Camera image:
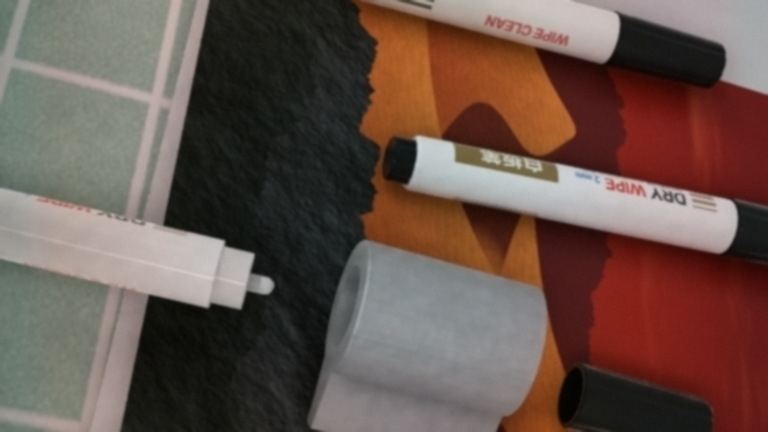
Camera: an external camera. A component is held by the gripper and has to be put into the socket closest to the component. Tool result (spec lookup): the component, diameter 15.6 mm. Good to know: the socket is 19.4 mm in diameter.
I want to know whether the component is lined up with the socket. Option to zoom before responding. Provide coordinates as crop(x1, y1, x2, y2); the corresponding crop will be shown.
crop(0, 12, 420, 432)
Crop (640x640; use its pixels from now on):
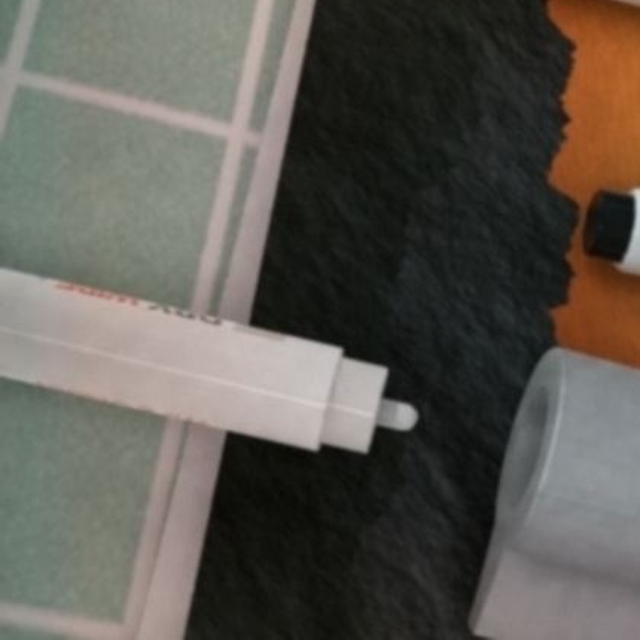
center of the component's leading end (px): [416, 419]
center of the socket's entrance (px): [527, 447]
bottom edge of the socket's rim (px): [511, 509]
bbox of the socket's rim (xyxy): [507, 385, 548, 509]
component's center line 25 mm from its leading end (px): [252, 380]
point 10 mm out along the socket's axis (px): [464, 430]
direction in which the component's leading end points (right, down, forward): [0.97, 0.23, 0.06]
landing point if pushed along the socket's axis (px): [527, 448]
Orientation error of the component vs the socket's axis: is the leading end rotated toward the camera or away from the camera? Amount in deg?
9° toward
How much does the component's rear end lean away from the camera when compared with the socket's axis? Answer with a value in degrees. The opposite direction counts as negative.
9
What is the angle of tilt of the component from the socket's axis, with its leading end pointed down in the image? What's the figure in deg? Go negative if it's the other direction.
-1
